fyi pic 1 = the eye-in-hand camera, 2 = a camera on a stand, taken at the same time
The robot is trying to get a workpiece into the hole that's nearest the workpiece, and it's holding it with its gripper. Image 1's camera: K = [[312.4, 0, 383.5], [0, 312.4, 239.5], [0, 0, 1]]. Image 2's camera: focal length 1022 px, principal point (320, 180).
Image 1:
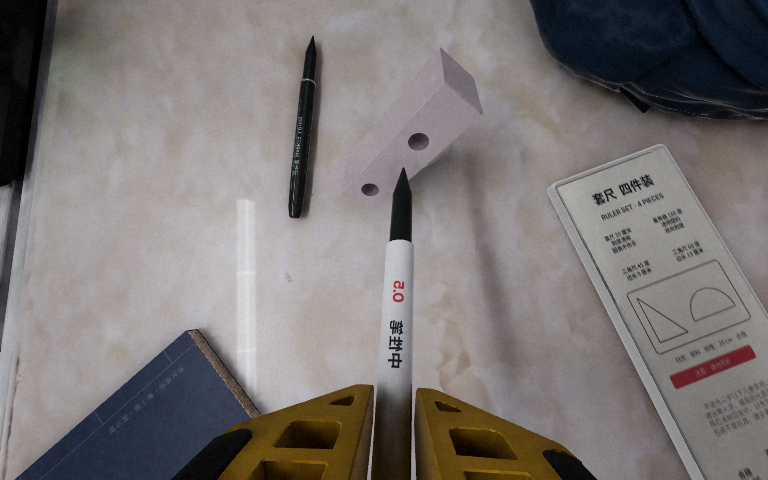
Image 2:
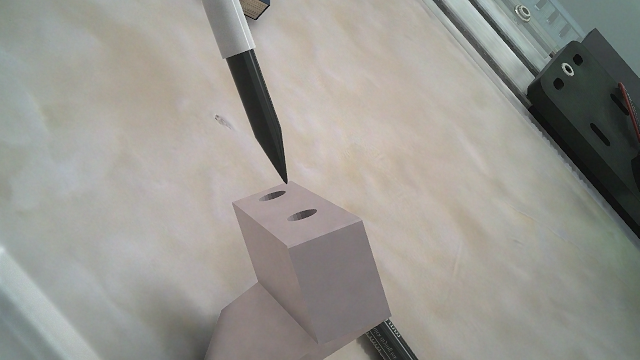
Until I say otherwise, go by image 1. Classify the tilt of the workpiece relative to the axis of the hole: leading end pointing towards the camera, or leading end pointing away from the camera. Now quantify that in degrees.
4 degrees towards
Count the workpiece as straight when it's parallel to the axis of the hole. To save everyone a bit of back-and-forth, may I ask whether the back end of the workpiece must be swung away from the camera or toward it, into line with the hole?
Toward
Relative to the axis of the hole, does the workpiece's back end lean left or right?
Left
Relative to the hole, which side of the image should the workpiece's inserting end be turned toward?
Left
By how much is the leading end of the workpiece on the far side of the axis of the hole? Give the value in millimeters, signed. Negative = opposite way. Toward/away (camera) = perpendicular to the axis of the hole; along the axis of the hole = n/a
6.8
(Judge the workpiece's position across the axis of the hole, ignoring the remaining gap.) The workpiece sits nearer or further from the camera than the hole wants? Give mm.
Further, 6.8 mm.
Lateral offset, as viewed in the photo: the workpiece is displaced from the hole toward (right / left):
Left
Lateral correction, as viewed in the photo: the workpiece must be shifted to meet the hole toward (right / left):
Right
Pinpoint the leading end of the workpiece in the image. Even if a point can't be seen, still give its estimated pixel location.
(403, 167)
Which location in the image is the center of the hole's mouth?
(418, 142)
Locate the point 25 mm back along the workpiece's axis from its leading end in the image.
(401, 213)
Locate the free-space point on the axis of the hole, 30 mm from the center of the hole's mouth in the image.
(420, 192)
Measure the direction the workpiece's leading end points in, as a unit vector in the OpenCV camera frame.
[0.06, -0.85, 0.53]
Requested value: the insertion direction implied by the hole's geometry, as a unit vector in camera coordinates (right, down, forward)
[0.04, -0.81, 0.59]
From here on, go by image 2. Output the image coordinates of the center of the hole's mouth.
(301, 215)
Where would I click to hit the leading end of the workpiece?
(287, 184)
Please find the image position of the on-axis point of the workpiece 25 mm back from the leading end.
(257, 103)
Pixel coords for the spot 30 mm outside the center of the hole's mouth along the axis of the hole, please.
(269, 114)
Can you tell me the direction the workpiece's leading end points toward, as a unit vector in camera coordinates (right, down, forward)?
[0.33, 0.93, 0.15]
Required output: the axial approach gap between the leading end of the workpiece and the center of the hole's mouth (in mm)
7.8
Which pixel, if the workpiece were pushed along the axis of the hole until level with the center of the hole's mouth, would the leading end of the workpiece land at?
(295, 209)
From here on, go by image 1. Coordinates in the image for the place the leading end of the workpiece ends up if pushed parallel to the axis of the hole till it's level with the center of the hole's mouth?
(403, 155)
